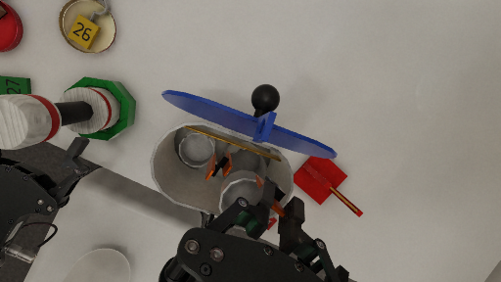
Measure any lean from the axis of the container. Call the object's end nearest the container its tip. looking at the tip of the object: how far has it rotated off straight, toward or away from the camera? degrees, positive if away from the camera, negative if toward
+7.4°
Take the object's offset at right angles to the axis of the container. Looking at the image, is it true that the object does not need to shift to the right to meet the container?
No
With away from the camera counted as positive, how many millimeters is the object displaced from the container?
-3.0 mm
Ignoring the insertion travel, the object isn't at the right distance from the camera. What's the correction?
Move it farther from the camera.
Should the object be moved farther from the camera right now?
Yes
